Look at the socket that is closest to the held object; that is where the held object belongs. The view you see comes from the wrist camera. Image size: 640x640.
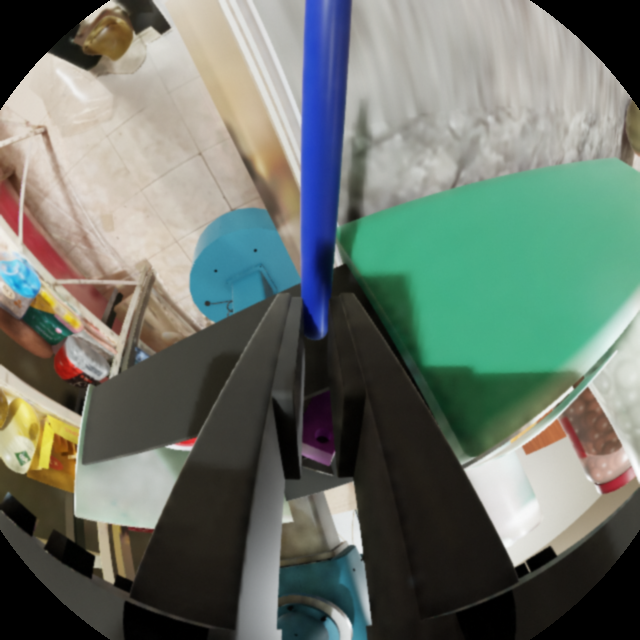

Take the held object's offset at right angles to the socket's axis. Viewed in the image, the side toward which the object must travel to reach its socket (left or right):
Right

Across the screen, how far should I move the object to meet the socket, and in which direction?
7.1 mm to the right

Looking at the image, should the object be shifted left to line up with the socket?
No

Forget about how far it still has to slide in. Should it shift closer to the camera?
No

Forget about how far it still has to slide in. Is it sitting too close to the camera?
Yes
